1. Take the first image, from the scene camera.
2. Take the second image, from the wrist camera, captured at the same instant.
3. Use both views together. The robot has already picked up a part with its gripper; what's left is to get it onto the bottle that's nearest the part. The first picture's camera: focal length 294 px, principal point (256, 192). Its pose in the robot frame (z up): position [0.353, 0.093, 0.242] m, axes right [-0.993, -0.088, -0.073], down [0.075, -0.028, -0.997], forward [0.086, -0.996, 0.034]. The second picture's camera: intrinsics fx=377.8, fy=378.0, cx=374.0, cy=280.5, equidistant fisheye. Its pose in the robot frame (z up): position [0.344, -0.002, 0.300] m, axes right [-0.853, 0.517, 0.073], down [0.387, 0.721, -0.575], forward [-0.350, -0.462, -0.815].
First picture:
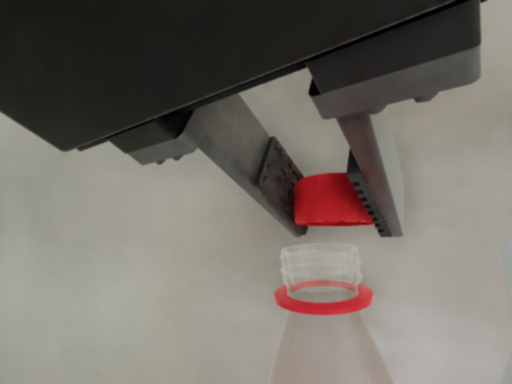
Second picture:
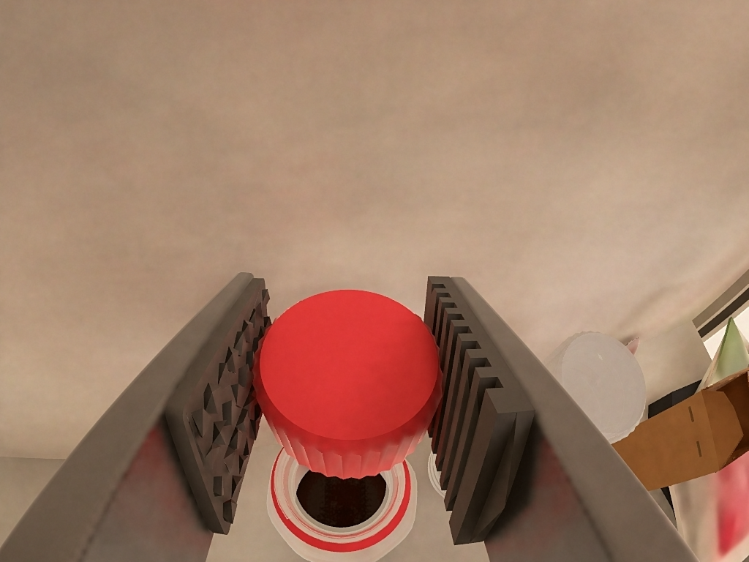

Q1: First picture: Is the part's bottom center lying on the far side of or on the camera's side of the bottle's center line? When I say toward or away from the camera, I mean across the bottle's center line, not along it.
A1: far side

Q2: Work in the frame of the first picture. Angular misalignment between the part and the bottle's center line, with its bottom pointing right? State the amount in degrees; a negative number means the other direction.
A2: -3

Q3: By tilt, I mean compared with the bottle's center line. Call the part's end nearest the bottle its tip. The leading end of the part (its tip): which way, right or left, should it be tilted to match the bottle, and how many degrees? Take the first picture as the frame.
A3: Right, 3°

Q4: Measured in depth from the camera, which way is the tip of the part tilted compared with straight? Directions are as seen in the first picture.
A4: Toward the camera
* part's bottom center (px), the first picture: (336, 223)
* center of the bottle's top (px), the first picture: (318, 248)
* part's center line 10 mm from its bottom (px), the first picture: (335, 197)
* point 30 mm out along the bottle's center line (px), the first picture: (311, 159)
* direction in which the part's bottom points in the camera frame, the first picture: [-0.01, 0.98, -0.17]
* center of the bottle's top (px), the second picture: (339, 479)
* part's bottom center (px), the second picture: (348, 402)
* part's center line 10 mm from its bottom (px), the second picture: (348, 376)
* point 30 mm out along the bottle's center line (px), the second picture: (336, 457)
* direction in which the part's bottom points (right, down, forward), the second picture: [-0.06, 0.70, 0.71]
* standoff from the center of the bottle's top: 7 mm
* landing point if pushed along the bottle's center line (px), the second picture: (348, 412)
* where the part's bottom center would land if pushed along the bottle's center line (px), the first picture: (337, 242)

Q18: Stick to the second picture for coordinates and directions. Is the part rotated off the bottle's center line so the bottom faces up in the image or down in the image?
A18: down

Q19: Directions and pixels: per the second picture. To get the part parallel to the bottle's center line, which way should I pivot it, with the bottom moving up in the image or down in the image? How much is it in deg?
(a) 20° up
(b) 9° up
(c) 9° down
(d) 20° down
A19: b
